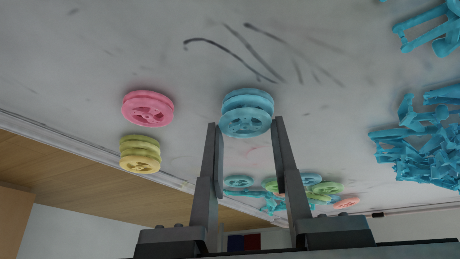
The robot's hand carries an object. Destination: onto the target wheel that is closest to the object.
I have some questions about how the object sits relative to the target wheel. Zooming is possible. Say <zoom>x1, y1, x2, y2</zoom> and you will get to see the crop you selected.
<zoom>210, 50, 320, 160</zoom>
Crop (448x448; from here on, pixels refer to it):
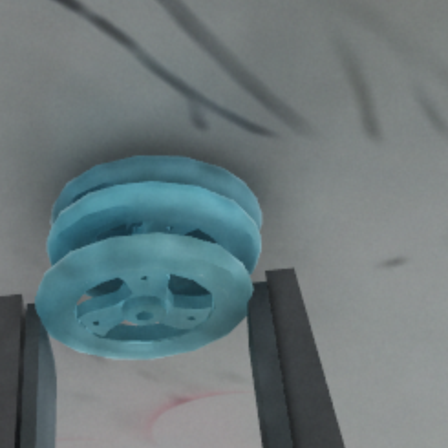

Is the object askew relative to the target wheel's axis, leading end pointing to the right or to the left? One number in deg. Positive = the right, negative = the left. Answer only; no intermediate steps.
-4

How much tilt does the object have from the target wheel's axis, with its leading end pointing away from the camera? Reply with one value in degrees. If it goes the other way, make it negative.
+1

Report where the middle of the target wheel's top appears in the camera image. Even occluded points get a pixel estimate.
[153, 264]

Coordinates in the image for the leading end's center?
[142, 285]

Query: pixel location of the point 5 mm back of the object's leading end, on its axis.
[144, 316]

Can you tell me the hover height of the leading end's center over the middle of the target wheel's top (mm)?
3

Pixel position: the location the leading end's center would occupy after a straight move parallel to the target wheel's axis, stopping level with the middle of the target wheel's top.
[142, 266]

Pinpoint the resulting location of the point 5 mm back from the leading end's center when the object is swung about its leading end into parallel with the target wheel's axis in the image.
[142, 316]
